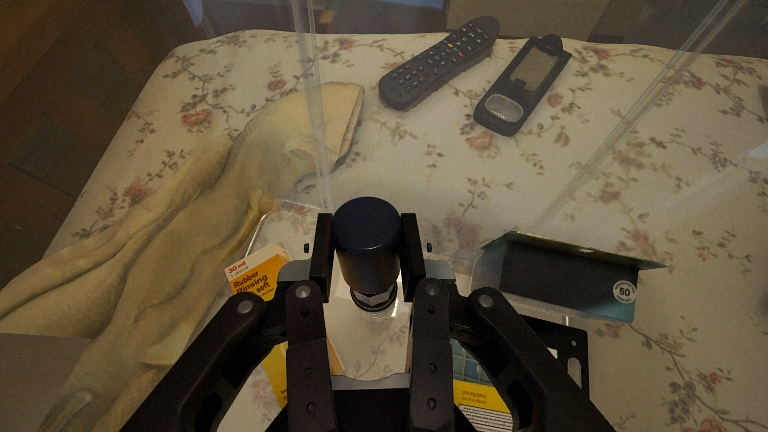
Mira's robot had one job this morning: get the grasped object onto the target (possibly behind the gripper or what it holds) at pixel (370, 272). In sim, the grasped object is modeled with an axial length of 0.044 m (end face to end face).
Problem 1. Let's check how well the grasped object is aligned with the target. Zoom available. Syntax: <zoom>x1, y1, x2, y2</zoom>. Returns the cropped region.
<zoom>330, 200, 450, 320</zoom>
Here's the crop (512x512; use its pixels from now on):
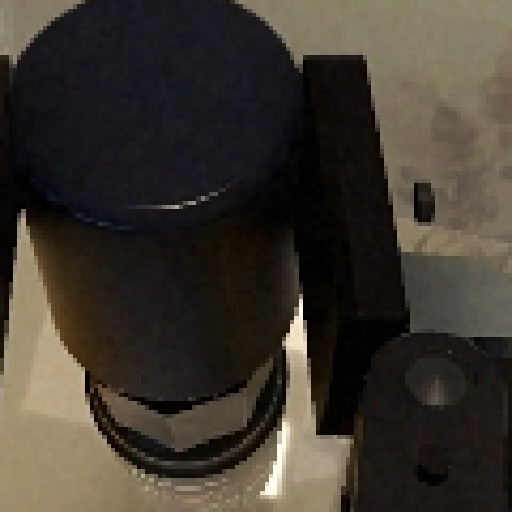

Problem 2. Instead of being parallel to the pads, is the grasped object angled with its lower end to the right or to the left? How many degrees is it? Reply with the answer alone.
Right, 5°

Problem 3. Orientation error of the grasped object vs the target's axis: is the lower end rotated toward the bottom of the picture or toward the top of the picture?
Down

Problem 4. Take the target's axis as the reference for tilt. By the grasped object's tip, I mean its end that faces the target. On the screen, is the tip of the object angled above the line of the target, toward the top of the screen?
No

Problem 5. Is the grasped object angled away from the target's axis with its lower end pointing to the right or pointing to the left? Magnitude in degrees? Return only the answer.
Right, 1°

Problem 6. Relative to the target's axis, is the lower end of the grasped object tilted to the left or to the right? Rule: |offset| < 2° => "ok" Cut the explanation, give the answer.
ok

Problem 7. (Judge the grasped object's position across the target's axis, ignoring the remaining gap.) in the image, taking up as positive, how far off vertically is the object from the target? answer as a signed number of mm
+3.0 mm

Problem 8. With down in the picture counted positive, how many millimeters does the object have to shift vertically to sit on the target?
3.0 mm

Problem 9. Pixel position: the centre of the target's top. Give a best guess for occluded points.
(174, 311)

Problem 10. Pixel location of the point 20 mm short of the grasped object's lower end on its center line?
(165, 205)

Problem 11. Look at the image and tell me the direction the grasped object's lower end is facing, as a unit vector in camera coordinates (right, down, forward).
[0.03, 0.61, 0.79]

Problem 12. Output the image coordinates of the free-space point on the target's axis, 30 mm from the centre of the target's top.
(161, 249)

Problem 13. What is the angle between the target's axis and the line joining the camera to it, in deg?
14°

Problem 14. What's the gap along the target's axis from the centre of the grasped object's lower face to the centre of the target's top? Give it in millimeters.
Can't tell exactly when looking along the axis: about 1 to 20 mm. A side view would settle it.

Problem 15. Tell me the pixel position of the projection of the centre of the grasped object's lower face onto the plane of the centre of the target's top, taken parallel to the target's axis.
(176, 290)

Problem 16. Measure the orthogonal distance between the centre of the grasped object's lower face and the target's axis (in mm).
3.0 mm
